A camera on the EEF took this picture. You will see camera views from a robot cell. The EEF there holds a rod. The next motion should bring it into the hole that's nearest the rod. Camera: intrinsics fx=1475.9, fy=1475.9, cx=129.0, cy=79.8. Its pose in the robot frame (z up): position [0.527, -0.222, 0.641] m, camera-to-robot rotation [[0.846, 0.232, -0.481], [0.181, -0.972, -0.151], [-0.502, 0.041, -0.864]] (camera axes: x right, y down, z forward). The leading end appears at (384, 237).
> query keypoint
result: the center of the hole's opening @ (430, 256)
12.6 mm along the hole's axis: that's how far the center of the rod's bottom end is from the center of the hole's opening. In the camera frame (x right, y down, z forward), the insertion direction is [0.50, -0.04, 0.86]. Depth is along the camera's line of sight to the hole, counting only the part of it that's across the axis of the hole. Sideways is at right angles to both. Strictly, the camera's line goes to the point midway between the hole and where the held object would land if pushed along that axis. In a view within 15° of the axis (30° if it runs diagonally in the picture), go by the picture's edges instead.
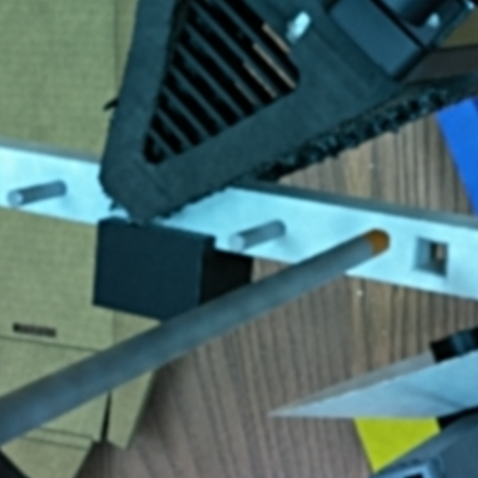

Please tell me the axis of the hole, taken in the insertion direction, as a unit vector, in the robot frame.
[0.00, 0.00, -1.00]
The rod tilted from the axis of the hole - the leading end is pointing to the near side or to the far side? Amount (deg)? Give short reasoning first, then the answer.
Leading end at (384, 237)
50 mm back along its center line: (284, 285)
If it were straight, that would be at (279, 277)
The difference has a component of 1.6 px to the near side
At about 5.36 px/mm, that's 1.6 / 5.36 = 0.3 mm
Its back end leans asin(0.3 / 50) = 0° that way
=> 0°
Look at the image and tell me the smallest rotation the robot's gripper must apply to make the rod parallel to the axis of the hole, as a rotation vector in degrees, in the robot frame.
[-1, -1, 0]
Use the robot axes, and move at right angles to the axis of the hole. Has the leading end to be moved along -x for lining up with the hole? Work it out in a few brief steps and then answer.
Move toward the bottom of the picture ≈ 6.8 mm, along [0.61, -0.79, 0.00]
Move to the far side ≈ -2.3 mm, along [-0.79, -0.61, 0.00]
x: 6.8 × 0.61 + -2.3 × -0.79 = 6.0 mm
=> No
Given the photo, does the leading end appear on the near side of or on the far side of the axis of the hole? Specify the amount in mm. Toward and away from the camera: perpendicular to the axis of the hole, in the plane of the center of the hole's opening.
Far side, 2.3 mm
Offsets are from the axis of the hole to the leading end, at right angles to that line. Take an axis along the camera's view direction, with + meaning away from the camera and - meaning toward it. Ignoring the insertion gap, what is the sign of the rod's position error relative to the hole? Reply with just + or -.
+
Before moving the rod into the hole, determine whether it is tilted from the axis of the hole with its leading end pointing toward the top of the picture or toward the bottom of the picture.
Up
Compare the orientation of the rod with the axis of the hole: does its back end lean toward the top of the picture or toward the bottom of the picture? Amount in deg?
Down, 2°
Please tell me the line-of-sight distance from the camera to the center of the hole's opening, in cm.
30.7 cm
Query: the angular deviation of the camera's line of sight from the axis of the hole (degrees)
21°
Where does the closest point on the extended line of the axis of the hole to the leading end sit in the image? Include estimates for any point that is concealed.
(409, 266)
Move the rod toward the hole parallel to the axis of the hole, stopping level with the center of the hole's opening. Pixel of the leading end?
(406, 229)
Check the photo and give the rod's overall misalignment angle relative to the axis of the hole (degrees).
2°
